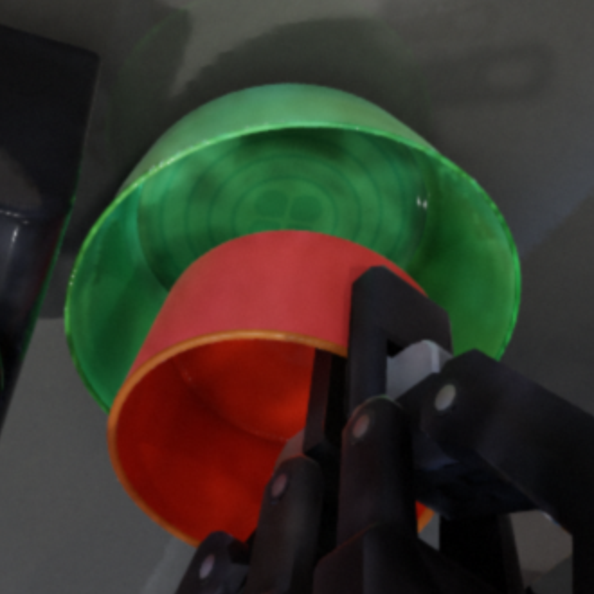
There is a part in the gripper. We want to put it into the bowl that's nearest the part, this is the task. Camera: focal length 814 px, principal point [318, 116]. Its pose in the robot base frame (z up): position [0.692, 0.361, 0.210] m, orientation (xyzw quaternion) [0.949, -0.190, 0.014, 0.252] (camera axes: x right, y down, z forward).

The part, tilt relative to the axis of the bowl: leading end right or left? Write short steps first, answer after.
Leading end at [309, 338]
30 mm back along its center line: [287, 438]
If it were straight, that would be at [325, 437]
The difference has a component of 37.2 px left
At about 4.67 px/mm, that's 37.2 / 4.67 = 8.0 mm
Its back end leans asin(8.0 / 30) = 15° that way, so its leading end points right
Answer: right
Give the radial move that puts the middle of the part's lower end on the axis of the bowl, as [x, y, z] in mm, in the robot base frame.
[-2.6, -4.0, 0.0]
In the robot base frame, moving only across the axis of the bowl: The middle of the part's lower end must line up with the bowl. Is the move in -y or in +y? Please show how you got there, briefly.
Move right ≈ -1.5 mm, along [0.97, -0.25, 0.00]
Move away from the camera ≈ 4.5 mm, along [-0.25, -0.97, 0.00]
y: -1.5 × -0.25 + 4.5 × -0.97 = -4.0 mm
Answer: -y
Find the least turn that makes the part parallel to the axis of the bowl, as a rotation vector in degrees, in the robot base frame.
[5, 15, 0]
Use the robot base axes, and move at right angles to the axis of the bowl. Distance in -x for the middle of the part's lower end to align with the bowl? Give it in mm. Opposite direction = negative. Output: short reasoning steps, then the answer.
Move right ≈ -1.5 mm, along [0.97, -0.25, 0.00]
Move away from the camera ≈ 4.5 mm, along [-0.25, -0.97, 0.00]
x: -1.5 × 0.97 + 4.5 × -0.25 = -2.6 mm
Answer: +2.6
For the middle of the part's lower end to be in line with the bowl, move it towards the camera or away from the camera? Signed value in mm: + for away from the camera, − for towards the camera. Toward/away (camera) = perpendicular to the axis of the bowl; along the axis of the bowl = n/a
+4.5
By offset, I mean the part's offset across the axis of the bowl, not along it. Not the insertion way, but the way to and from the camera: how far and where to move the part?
4.5 mm farther from the camera
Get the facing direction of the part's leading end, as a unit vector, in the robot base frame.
[0.25, -0.08, -0.96]
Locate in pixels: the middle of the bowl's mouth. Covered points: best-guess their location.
[300, 321]
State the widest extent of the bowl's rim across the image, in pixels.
446 px
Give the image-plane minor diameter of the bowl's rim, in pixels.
340 px
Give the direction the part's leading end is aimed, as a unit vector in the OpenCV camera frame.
[0.14, -0.48, 0.86]
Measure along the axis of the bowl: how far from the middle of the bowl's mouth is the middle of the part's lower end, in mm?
11.3 mm
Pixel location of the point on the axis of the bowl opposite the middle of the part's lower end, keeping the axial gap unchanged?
[305, 352]
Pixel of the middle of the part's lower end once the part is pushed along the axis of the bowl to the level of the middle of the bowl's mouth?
[304, 307]
